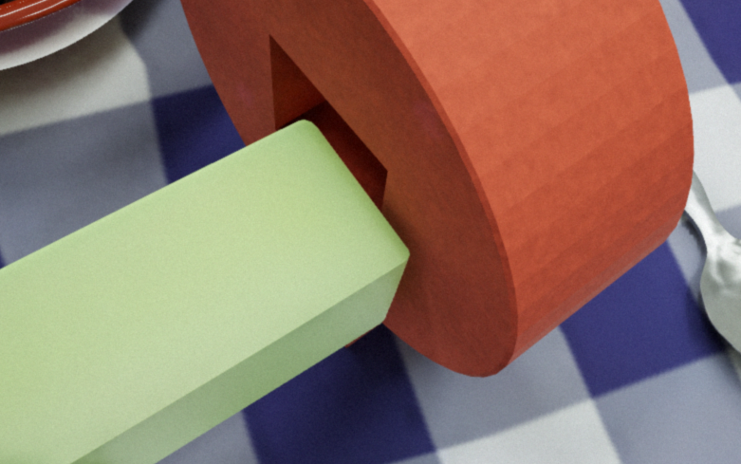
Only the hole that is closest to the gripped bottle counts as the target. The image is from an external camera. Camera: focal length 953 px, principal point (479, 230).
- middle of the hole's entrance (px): (325, 148)
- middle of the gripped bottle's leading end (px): (356, 220)
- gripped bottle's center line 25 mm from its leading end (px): (238, 287)
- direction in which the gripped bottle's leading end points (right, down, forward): [0.78, -0.47, 0.41]
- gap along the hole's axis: 1 mm
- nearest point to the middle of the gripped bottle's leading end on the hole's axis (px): (320, 151)
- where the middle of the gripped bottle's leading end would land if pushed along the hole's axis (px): (361, 217)

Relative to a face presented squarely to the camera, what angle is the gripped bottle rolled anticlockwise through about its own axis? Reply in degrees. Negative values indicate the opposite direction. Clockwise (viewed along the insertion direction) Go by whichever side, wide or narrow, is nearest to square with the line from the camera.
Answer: 18.8

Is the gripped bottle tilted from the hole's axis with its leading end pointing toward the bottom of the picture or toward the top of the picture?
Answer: down

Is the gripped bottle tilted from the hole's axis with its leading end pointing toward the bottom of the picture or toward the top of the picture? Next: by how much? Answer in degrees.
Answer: 3.6 degrees down

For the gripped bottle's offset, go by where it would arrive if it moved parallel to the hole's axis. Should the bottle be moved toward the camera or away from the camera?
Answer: toward the camera

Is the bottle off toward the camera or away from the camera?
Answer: away from the camera

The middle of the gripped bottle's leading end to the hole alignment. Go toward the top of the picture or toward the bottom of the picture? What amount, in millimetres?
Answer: 14 mm up

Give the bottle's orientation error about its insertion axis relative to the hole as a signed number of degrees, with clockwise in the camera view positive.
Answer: 2.5°

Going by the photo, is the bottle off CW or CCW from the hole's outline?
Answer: It's off 2.5° CW.

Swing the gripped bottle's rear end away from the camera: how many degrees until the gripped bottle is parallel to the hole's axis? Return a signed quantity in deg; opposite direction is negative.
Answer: 1.1

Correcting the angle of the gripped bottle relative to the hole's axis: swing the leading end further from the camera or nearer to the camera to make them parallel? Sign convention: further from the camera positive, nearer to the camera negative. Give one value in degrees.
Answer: -1.1
